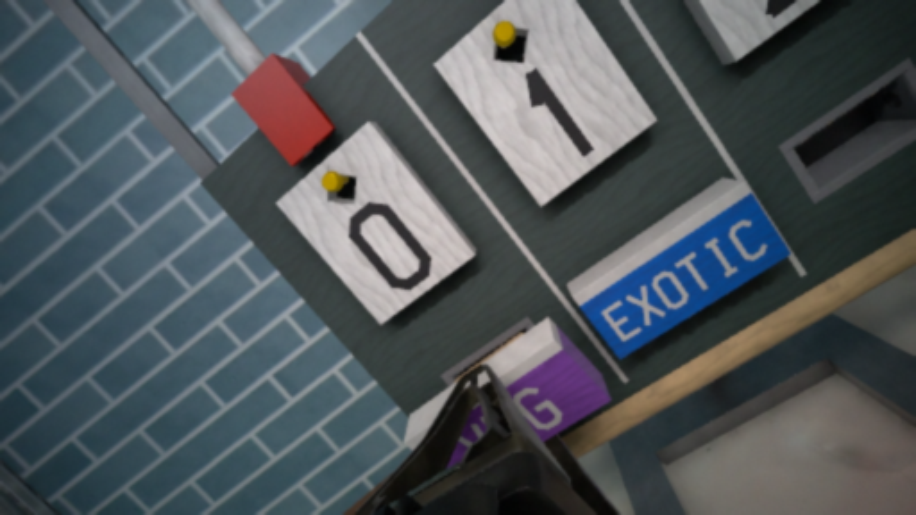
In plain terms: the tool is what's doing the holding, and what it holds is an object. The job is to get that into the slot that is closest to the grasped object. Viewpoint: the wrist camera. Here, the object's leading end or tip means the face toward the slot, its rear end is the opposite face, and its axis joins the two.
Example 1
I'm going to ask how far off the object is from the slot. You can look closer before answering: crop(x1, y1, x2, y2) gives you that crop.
crop(430, 280, 610, 460)
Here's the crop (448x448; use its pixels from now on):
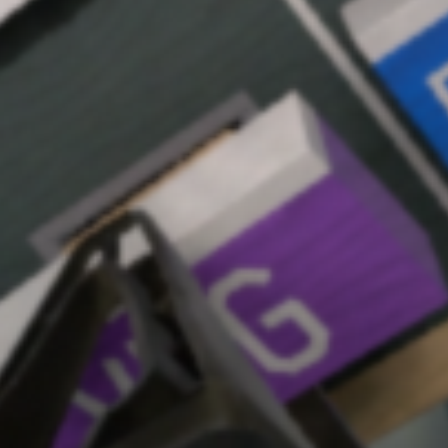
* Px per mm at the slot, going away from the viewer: 4.9
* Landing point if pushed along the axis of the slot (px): [176, 206]
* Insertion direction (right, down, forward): [0.08, -0.26, 0.96]
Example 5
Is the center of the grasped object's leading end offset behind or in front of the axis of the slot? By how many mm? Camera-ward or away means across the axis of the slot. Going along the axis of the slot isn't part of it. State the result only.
In front, 3.3 mm
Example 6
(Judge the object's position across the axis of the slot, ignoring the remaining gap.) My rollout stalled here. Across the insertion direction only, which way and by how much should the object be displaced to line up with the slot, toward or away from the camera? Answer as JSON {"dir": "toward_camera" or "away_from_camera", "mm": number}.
{"dir": "away_from_camera", "mm": 3.3}
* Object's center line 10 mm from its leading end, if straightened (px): [177, 241]
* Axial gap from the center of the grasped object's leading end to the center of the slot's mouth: 2.6 mm
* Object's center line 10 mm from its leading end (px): [178, 247]
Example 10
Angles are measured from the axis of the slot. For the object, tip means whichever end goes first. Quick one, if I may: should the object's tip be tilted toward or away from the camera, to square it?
Away
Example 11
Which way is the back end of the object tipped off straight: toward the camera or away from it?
The back end is tipped away from the camera.
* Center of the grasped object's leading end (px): [176, 213]
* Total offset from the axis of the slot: 3.3 mm
